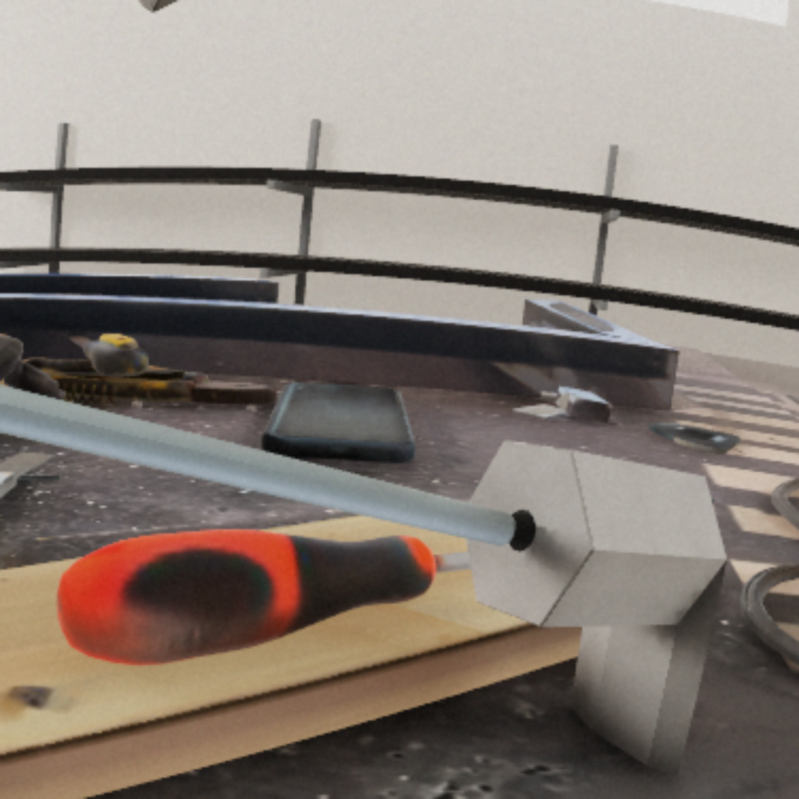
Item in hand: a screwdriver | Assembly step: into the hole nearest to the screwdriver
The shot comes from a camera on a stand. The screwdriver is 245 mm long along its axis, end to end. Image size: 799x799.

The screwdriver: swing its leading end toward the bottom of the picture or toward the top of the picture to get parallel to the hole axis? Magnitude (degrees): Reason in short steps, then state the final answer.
Leading end at (508, 530)
50 mm back along its center line: (272, 472)
If it were straight, that would be at (282, 510)
The difference has a component of 38.1 px toward the top of the picture
At about 5.91 px/mm, that's 38.1 / 5.91 = 6.4 mm
Its rear end leans asin(6.4 / 50) = 7° that way, so its leading end points toward the bottom of the picture
=> 7 degrees up
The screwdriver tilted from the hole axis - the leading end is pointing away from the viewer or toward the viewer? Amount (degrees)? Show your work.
If it were straight, the screwdriver would be seen about 48° from end-on
It's seen about 58° from end-on
Its rear end leans 58 - 48 = 10° away from the viewer, so its leading end points toward the viewer
=> 10 degrees toward
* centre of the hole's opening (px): (520, 530)
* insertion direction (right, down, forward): [0.73, 0.07, 0.68]
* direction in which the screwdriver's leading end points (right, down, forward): [0.81, 0.20, 0.55]
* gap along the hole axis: 3.4 mm
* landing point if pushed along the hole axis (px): (521, 531)
